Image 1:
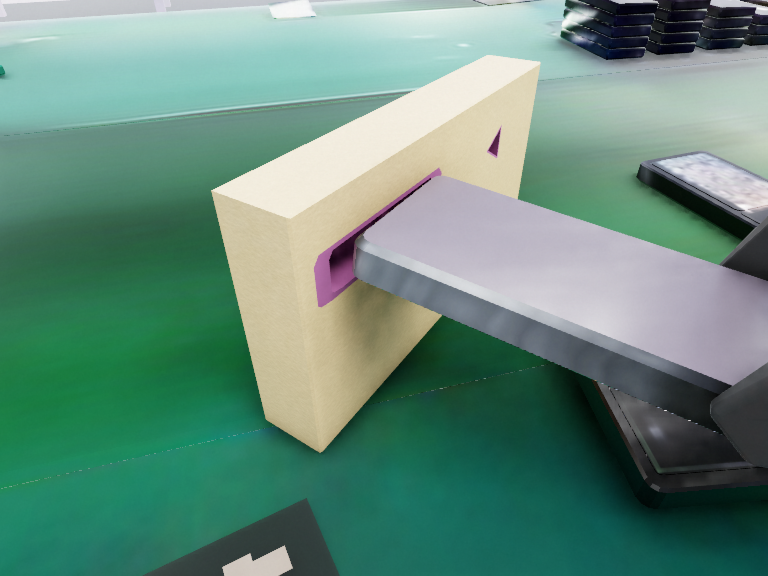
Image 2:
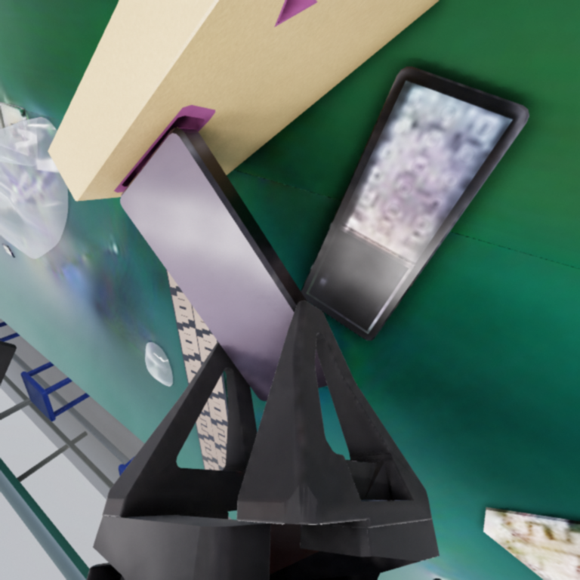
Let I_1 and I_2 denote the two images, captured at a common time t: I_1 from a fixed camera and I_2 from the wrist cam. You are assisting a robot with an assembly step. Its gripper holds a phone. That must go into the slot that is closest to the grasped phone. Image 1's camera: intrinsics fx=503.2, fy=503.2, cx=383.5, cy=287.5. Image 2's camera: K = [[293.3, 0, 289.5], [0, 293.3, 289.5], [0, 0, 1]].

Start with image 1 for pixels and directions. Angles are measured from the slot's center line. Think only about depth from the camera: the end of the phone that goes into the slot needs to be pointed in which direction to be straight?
Away from the camera
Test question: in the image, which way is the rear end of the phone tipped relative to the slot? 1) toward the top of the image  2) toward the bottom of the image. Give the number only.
2
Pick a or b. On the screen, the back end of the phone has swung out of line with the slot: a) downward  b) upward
a
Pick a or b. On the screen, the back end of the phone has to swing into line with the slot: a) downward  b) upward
b
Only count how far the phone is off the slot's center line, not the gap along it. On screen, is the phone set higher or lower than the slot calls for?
higher
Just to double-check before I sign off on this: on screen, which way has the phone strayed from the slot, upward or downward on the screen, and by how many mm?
Upward, 4.3 mm
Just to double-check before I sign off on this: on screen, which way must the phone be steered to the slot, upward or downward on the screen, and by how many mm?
Downward, 4.3 mm
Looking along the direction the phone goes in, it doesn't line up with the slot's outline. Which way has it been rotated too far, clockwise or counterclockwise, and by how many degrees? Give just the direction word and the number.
clockwise 4
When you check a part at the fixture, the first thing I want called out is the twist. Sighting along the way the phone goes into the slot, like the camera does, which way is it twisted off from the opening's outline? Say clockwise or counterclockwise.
clockwise
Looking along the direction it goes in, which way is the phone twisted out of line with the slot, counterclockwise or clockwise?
It's twisted 4° clockwise out of line.
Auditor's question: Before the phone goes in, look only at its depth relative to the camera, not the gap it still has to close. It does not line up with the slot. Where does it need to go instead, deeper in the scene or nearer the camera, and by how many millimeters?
Deeper in the scene, 4.2 mm
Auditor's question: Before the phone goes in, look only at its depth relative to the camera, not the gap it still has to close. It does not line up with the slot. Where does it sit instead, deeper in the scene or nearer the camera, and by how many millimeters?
Nearer the camera, 4.2 mm
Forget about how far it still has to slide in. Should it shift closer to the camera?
No
